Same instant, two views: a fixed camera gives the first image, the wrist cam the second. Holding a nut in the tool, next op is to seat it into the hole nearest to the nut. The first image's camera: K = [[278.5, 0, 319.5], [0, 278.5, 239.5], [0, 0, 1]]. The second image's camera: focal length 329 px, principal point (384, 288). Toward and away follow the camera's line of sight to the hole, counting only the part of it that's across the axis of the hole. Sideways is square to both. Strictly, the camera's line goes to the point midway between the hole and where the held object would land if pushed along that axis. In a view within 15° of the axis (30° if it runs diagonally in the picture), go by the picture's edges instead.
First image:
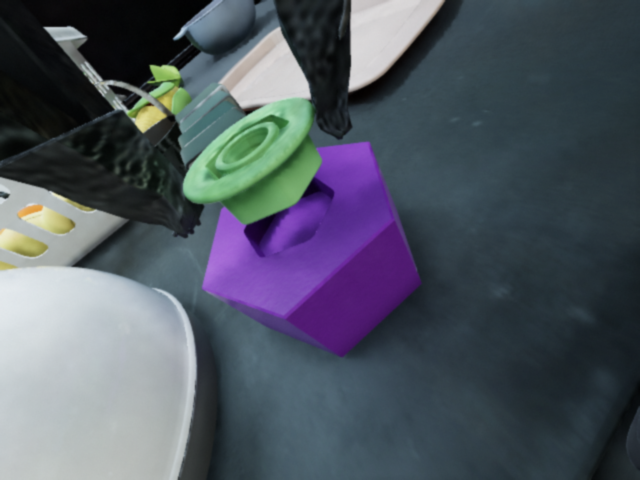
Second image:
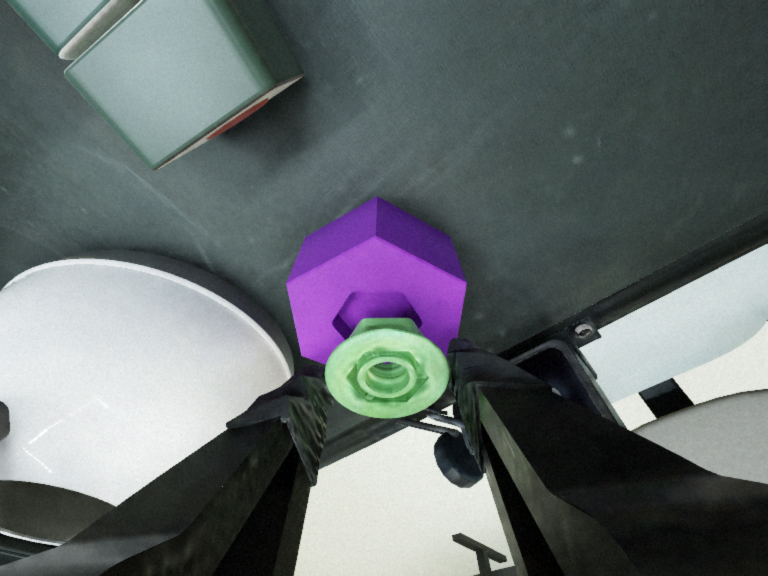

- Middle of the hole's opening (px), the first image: (286, 212)
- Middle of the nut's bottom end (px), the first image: (275, 185)
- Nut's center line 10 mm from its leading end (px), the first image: (251, 153)
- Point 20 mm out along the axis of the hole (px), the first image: (241, 159)
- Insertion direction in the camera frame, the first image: [0.45, 0.56, 0.70]
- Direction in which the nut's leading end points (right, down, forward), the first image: [0.44, 0.60, 0.66]
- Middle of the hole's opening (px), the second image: (377, 323)
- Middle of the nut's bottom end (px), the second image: (386, 347)
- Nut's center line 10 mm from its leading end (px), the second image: (387, 372)
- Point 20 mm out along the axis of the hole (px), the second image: (376, 370)
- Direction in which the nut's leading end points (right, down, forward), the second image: [-0.01, -0.53, 0.85]
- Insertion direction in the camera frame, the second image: [0.00, -0.58, 0.81]
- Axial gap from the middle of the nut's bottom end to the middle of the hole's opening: 10.3 mm
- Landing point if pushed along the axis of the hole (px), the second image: (386, 325)
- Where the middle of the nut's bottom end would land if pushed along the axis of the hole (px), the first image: (295, 210)
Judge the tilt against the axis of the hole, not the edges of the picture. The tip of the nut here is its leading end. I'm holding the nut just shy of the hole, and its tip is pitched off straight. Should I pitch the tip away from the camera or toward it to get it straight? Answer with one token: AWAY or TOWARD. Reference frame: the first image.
AWAY
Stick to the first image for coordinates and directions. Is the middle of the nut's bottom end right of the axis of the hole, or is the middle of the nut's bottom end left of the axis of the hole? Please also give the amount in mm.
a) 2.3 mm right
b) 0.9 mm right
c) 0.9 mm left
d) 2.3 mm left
a
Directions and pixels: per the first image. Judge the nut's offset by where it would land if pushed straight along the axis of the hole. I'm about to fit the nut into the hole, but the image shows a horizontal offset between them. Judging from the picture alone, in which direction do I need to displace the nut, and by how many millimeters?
Left, 2.3 mm.
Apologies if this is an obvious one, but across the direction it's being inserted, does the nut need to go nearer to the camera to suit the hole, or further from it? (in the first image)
further
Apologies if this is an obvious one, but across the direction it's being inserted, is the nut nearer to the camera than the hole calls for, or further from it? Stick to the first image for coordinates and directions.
nearer
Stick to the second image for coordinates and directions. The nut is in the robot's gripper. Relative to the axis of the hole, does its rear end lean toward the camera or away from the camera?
Toward
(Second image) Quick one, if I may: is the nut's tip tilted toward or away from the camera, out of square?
Away
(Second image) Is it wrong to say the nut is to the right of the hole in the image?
No
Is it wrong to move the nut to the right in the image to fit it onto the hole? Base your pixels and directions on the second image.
Yes
